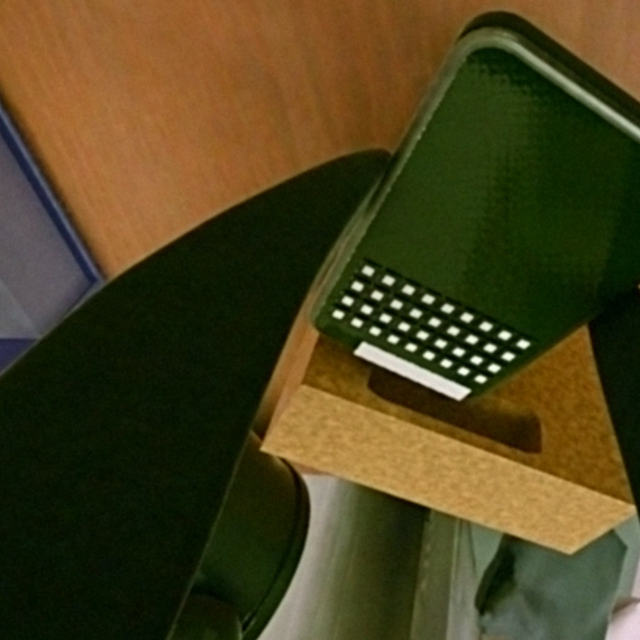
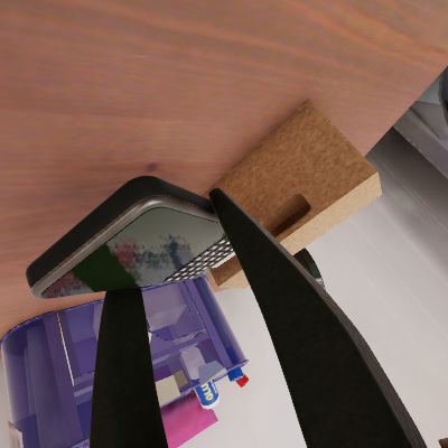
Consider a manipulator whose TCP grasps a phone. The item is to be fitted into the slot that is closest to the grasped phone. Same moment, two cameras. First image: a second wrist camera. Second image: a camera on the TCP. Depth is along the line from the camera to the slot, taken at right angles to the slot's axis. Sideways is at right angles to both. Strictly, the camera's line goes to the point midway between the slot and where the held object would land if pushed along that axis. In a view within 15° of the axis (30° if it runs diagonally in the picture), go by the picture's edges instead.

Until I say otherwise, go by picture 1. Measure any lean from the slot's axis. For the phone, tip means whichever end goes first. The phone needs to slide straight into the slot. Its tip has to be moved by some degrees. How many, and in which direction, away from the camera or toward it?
7 degrees, toward the camera.
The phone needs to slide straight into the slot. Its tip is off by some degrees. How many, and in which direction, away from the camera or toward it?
7 degrees, away from the camera.
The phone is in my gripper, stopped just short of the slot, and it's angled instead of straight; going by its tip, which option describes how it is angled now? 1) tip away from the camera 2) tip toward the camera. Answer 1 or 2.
1
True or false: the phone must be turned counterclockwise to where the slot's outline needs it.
True
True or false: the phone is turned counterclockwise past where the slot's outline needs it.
False
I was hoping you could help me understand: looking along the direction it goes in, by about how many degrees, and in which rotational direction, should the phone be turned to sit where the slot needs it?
3° counterclockwise
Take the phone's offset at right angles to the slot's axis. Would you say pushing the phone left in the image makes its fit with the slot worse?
Yes
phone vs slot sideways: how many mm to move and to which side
23.2 mm, right
